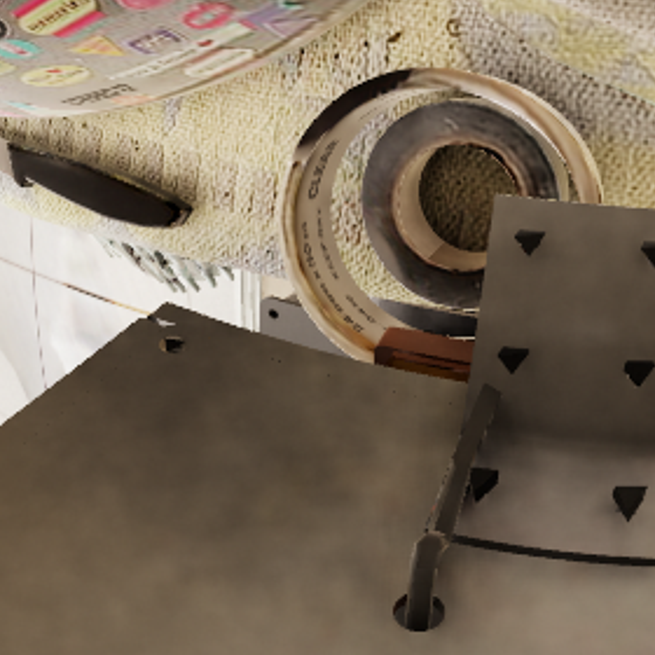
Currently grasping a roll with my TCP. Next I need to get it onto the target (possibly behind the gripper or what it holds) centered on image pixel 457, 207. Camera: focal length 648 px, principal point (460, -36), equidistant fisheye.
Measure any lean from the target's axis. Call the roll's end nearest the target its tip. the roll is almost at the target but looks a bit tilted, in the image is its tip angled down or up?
its tip is angled down.
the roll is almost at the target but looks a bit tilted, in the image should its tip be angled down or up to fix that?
its tip should be angled up.
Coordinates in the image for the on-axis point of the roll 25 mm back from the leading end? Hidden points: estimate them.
(433, 226)
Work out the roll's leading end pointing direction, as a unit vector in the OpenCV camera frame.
[0.21, 0.24, 0.95]
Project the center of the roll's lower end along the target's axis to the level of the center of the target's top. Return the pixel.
(459, 209)
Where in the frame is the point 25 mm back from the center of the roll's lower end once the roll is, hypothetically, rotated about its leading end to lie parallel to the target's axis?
(431, 230)
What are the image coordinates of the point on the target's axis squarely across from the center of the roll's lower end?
(451, 211)
